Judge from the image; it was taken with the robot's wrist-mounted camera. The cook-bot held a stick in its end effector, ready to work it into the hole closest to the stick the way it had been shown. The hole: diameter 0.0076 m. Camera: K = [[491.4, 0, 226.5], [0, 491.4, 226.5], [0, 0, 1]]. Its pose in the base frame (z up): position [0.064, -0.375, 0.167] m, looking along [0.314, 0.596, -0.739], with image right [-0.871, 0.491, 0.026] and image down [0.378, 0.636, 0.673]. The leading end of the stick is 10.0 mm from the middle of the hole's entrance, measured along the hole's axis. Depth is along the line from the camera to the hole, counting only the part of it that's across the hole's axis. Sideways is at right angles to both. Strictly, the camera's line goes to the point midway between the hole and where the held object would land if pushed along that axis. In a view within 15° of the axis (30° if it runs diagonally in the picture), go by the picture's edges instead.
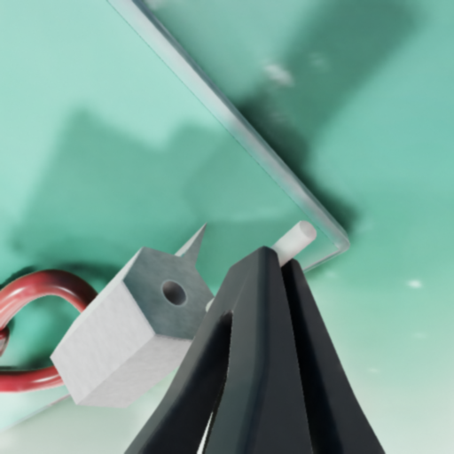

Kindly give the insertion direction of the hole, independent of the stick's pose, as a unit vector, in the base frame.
[0.92, 0.38, 0.00]
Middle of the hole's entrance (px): [174, 293]
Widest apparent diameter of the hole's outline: 28 px
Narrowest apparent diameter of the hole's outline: 19 px
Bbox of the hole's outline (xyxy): [162, 281, 185, 305]
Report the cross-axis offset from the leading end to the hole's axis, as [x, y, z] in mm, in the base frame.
[2.2, -5.3, -9.9]
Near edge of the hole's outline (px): [166, 299]
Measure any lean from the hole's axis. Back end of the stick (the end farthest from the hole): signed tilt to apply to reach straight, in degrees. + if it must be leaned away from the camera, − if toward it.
9°
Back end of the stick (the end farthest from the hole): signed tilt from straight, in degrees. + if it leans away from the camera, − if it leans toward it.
-9°
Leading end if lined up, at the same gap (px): [195, 273]
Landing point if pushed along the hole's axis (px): [190, 330]
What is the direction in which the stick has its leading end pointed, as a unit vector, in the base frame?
[0.87, 0.47, -0.11]
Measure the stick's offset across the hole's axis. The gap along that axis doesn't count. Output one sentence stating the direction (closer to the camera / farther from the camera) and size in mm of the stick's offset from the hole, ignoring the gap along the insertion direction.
The stick is 4.9 mm closer to the camera.
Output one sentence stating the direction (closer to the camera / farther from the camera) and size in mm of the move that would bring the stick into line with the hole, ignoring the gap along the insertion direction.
Move it 4.9 mm farther from the camera.
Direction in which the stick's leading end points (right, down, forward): [-0.53, 0.55, 0.64]
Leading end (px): [213, 311]
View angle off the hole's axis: 49 degrees
